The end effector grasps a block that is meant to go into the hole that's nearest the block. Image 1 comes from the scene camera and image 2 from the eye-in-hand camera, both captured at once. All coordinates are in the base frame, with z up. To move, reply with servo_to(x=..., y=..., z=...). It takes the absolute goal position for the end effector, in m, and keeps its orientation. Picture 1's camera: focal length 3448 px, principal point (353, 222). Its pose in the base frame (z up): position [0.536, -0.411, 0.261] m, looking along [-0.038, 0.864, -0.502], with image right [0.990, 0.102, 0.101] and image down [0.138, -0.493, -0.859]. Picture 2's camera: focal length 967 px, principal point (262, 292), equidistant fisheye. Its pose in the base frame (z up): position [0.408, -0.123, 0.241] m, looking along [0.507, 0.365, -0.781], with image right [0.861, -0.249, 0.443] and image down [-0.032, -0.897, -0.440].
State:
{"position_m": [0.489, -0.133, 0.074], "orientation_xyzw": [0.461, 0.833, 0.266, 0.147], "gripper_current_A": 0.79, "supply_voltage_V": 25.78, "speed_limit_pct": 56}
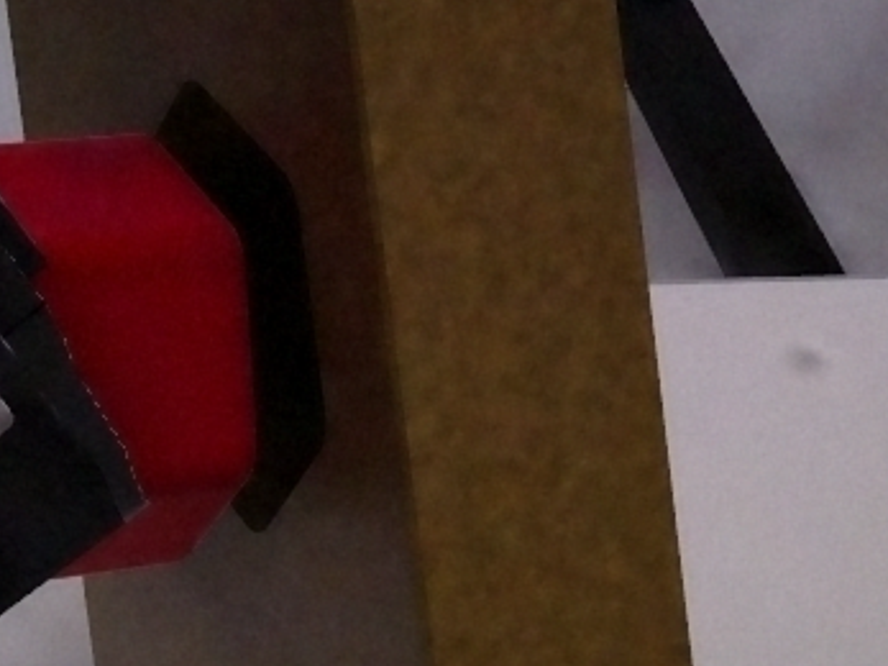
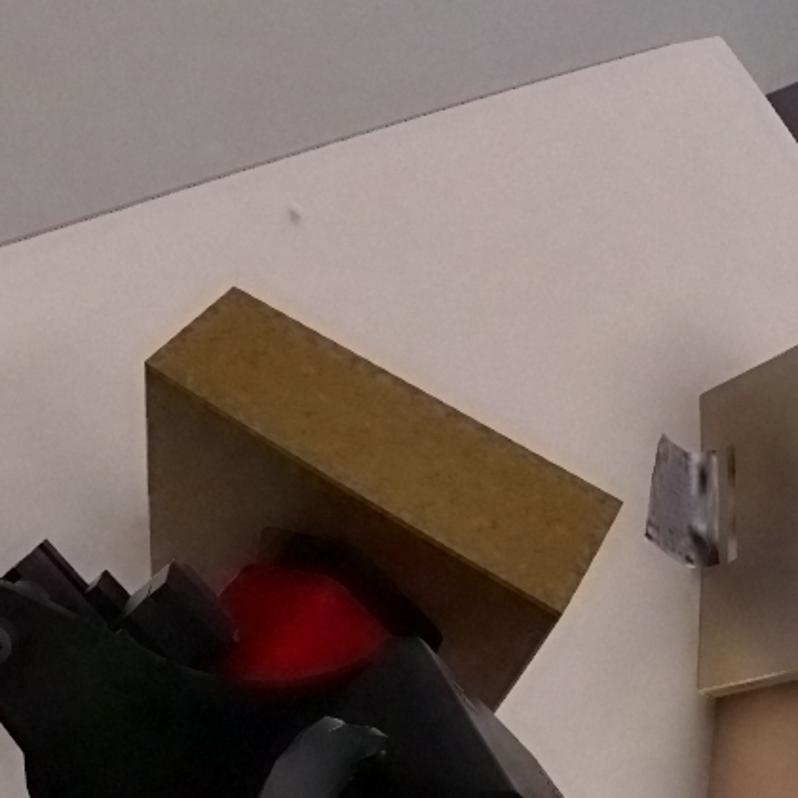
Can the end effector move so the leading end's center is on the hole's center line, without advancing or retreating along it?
servo_to(x=0.488, y=-0.132, z=0.077)

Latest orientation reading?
[0.461, 0.833, 0.266, 0.147]

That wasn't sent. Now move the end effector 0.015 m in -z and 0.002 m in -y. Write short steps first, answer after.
Now at [0.489, -0.133, 0.074]
Move by [0.000, -0.002, -0.015]
x: 0.489 + 0.000 = 0.489
y: -0.133 - 0.002 = -0.135
z: 0.074 - 0.015 = 0.059
So: servo_to(x=0.489, y=-0.135, z=0.059)
